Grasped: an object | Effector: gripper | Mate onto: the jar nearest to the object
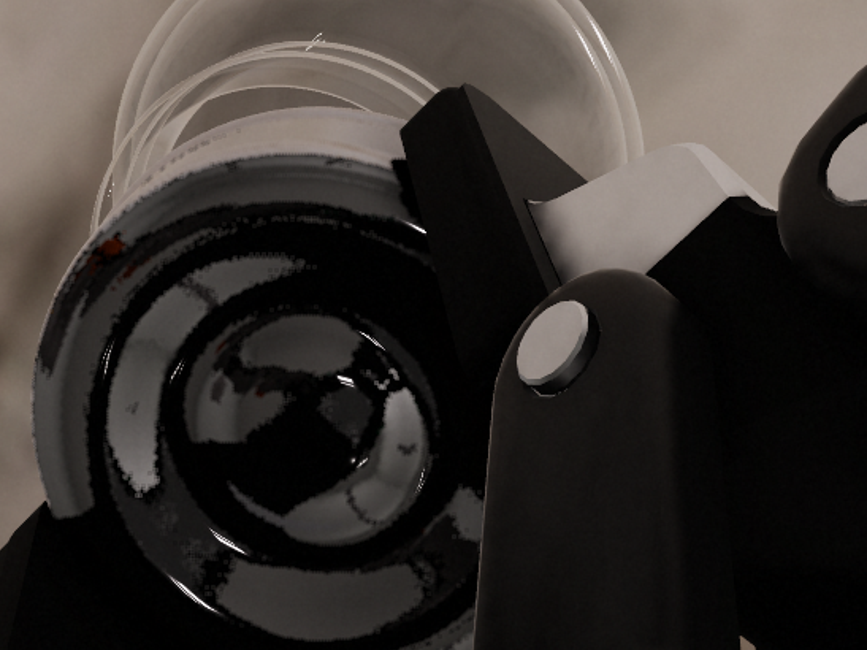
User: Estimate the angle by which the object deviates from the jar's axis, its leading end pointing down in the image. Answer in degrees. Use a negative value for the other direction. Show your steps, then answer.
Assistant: Leading end at (328, 370)
10 mm back along its center line: (312, 417)
If it were straight, that would be at (300, 416)
The difference has a component of 0.5 px down in the image
At about 10.65 px/mm, that's 0.5 / 10.65 = 0.0 mm
Its tail end leans asin(0.0 / 10) = 0° that way
So: 0

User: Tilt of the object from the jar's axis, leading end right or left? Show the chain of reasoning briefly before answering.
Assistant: Leading end at (328, 370)
10 mm back along its center line: (312, 417)
If it were straight, that would be at (300, 416)
The difference has a component of 12.1 px right
At about 10.82 px/mm, that's 12.1 / 10.82 = 1.1 mm
Its tail end leans asin(1.1 / 10) = 6° that way, so its leading end points left
So: Left

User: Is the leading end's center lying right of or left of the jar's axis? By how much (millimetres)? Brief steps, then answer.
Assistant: Leading end at (328, 370), jar at (282, 278)
Gap along the axis ≈ 13.9 mm
Pushed straight on, it lands at (360, 317)
Its miss has a component of 78.1 px right
Scale that way ≈ 8.87 px/mm
Offset = 78.1 / 8.87 = 8.8 mm
So: Right, 8.8 mm

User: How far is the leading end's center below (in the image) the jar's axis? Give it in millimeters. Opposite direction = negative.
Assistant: 3.5

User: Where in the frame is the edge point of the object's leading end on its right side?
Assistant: (604, 386)

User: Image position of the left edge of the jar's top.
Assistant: (83, 260)

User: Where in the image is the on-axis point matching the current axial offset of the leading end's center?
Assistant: (242, 326)
